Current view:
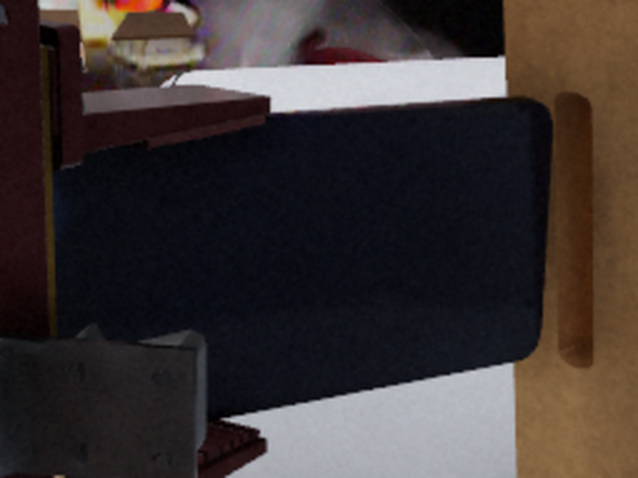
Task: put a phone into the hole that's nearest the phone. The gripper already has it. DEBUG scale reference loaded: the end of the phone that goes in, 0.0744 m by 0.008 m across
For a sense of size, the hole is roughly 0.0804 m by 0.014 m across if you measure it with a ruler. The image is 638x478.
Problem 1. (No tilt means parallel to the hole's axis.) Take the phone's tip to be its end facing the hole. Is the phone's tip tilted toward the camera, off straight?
Yes.

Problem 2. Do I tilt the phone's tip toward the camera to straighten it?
No.

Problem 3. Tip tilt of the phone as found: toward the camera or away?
As found, the tip is tilted 3.1° toward the camera.

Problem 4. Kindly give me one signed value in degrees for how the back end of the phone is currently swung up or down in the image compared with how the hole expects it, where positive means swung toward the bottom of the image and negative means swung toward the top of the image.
-7.8°

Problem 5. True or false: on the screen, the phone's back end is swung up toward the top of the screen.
True

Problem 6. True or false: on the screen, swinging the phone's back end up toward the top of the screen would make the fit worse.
True

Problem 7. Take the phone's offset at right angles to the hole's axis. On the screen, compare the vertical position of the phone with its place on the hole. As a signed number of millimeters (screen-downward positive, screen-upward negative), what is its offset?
-4.3 mm

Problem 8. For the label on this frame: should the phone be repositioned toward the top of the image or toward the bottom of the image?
Bottom

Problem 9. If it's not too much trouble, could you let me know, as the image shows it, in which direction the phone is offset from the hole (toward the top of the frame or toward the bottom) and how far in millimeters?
Toward the top of the frame, 4.3 mm
